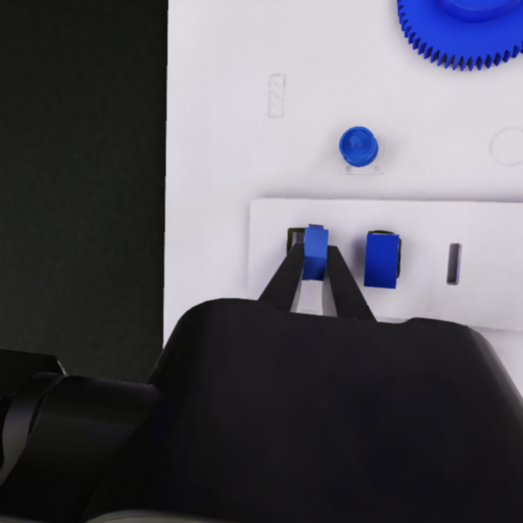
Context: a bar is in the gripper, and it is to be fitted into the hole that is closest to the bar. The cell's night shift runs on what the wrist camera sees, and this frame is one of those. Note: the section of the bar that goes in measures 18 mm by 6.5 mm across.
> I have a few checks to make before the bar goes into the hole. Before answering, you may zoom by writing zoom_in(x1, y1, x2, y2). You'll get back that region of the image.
zoom_in(250, 180, 370, 300)
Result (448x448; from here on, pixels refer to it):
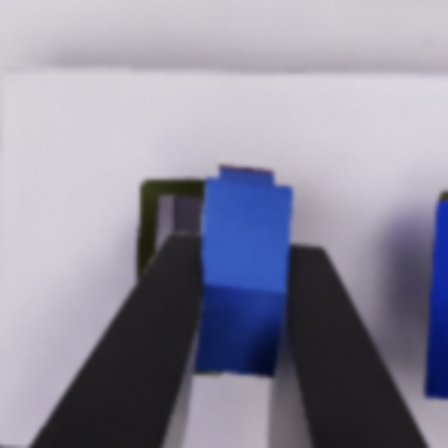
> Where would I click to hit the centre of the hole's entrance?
[182, 275]
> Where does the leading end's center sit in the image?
[238, 239]
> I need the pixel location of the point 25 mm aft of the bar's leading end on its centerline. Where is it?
[238, 325]
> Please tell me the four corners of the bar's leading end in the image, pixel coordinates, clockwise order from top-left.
[219, 164], [274, 169], [257, 311], [204, 306]
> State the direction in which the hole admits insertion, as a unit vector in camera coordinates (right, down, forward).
[0.32, -0.07, 0.94]
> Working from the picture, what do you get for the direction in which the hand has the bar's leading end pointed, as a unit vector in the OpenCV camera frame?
[0.11, -0.39, 0.91]
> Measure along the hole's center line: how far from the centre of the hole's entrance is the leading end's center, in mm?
Unclear when looking along the axis: about 0 to 18 mm. A look from the side would help.
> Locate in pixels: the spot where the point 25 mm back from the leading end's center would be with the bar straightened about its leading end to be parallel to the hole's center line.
[189, 247]
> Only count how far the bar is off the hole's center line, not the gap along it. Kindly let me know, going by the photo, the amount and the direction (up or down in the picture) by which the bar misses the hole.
Up, 4.6 mm
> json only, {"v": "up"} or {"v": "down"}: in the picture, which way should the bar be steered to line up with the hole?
{"v": "down"}
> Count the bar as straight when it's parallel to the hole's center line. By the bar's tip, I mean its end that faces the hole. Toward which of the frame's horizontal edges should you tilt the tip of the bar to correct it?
Toward the bottom edge
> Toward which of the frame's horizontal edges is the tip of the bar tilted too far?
Toward the top edge
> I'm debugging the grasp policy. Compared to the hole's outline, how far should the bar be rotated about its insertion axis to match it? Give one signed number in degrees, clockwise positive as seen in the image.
-5°
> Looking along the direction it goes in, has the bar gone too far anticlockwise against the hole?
No
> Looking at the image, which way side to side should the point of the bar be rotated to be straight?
Right
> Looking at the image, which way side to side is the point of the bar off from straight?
Left
